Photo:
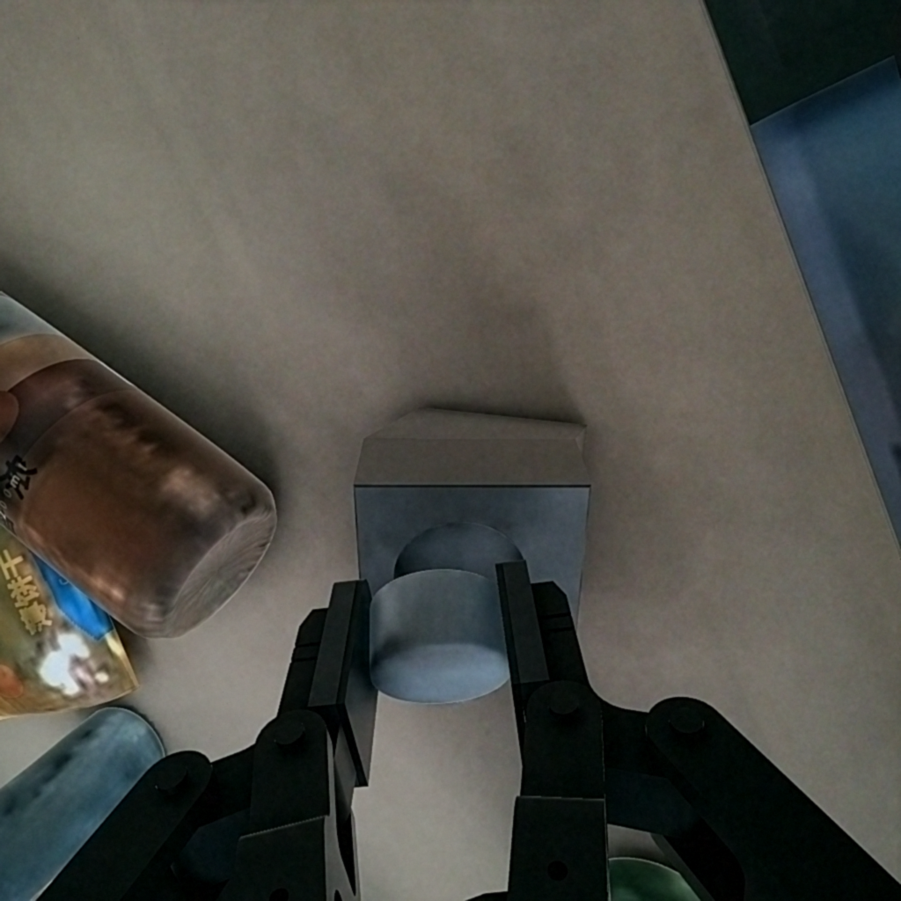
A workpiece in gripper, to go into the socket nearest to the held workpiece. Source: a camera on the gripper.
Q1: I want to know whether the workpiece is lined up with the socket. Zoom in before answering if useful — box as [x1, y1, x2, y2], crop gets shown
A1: [310, 350, 660, 700]
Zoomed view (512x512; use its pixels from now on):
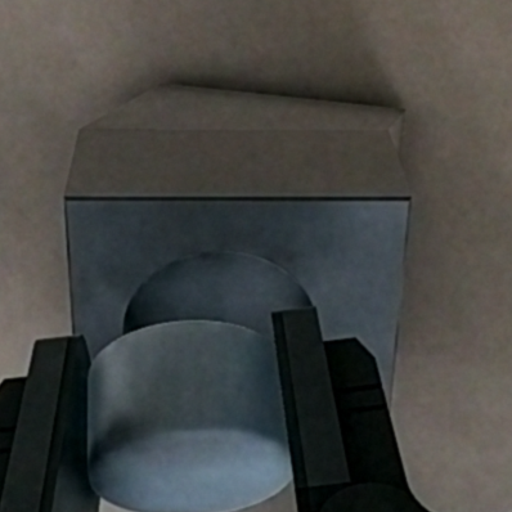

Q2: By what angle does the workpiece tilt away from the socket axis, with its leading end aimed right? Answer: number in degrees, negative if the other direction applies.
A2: -4

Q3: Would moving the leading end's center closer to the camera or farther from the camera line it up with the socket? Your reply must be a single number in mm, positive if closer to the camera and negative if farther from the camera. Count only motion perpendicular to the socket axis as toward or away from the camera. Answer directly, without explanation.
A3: -10

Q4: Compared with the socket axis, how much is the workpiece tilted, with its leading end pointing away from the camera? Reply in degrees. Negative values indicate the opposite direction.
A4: -23

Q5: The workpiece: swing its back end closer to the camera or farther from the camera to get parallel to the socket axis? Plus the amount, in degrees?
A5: 23° closer

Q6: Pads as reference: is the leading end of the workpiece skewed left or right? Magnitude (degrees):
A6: 0°

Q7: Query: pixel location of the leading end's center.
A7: (186, 369)

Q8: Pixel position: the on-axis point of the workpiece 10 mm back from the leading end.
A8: (190, 431)

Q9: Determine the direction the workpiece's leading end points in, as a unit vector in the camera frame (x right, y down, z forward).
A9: [-0.07, -0.76, 0.64]

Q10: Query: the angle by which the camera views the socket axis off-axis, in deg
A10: 36

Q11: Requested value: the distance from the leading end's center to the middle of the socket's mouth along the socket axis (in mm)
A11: 22

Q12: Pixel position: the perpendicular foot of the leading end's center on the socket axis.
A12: (222, 418)

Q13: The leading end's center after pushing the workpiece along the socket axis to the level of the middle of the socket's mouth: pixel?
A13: (188, 287)
